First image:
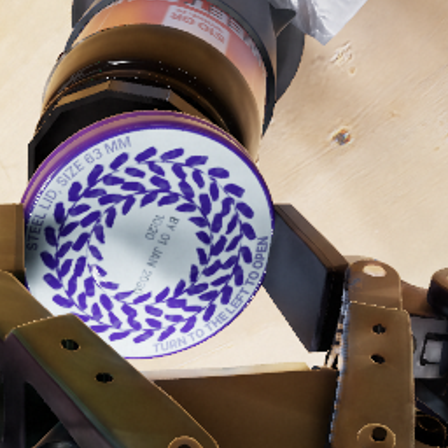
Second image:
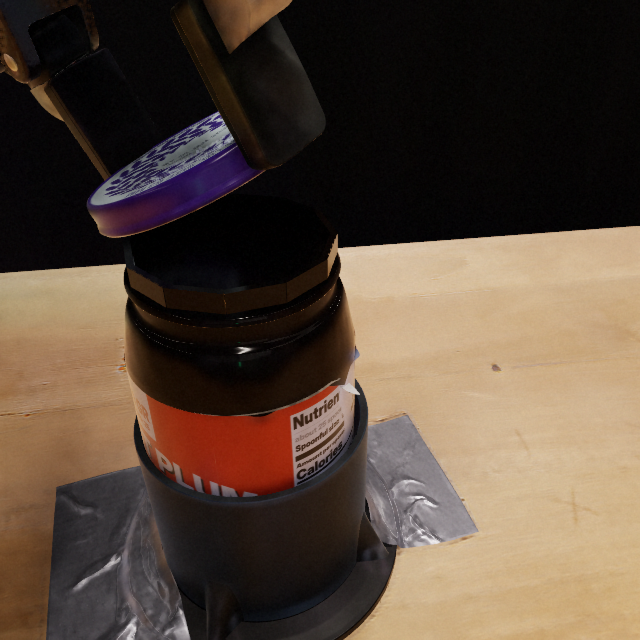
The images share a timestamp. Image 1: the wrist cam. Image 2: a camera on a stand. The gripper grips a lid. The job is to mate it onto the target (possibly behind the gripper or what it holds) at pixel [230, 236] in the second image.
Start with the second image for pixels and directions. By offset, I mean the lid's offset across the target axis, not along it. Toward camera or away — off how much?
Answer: 8 mm away from the camera.

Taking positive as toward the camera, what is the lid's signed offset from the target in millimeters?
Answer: -8 mm

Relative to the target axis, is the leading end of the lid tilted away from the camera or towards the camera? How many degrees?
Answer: Towards, 7.9°
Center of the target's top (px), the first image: [126, 188]
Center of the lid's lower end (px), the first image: [145, 237]
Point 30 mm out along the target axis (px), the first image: [98, 256]
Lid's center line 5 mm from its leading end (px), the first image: [149, 246]
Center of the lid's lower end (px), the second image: [209, 169]
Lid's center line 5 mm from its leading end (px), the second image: [199, 153]
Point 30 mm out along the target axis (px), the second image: [219, 128]
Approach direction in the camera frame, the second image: [0.01, 0.82, 0.57]
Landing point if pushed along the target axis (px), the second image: [215, 224]
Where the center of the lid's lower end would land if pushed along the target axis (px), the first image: [157, 201]
